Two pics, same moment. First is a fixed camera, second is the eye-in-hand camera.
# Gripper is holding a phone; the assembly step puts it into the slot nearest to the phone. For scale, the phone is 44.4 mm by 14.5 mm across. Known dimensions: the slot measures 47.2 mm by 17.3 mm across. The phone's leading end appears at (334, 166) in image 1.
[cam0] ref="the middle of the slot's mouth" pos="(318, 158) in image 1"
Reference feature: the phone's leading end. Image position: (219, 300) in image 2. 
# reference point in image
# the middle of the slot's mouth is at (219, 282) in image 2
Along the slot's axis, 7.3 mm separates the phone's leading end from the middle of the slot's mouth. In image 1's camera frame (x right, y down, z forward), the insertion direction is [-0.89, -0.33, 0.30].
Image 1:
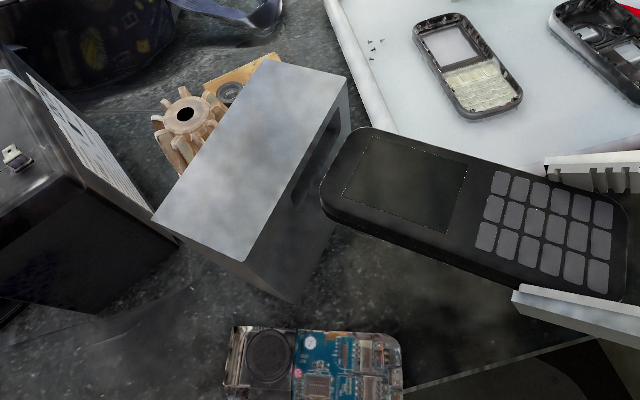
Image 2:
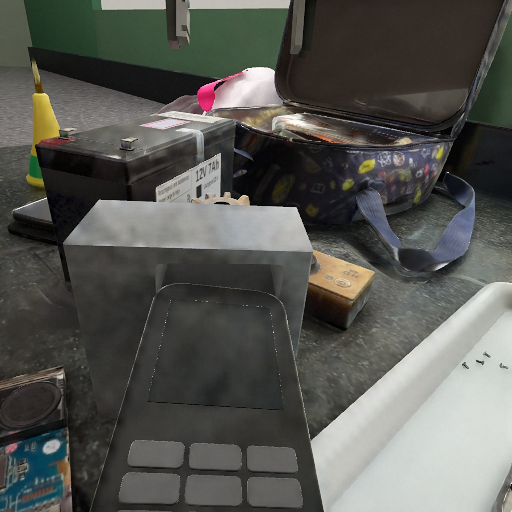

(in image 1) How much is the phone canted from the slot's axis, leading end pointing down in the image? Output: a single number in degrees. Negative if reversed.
-0.1
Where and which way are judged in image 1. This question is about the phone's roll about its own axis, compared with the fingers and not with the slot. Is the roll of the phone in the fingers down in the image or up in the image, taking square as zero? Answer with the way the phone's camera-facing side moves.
Up
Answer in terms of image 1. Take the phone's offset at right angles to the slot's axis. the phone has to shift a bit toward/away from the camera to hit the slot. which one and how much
toward, 2.9 mm
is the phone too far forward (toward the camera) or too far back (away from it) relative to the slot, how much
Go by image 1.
too far back, 2.9 mm
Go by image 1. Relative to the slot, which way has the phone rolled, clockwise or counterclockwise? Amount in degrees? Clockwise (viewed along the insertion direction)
6.7 deg clockwise
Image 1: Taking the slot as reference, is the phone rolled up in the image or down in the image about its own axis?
Up
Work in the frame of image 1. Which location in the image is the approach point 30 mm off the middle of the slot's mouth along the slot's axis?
(385, 180)
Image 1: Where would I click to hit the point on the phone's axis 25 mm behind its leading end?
(390, 185)
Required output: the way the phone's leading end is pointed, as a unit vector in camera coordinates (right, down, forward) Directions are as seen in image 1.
[-0.89, -0.33, 0.30]
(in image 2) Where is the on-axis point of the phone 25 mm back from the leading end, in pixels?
(217, 350)
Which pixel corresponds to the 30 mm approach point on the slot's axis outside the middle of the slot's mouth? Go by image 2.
(216, 336)
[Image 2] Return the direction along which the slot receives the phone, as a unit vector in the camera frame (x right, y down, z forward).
[-0.06, -0.49, 0.87]
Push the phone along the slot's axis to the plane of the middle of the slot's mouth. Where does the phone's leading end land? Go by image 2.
(220, 289)
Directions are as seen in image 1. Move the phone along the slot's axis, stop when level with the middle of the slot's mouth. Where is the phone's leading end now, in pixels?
(319, 161)
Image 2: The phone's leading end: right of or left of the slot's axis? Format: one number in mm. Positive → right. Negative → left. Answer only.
+0.4
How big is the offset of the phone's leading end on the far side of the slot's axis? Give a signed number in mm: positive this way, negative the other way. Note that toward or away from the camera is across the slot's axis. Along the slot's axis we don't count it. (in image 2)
+3.1
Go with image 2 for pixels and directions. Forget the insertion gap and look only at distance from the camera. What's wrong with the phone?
Too far from the camera.
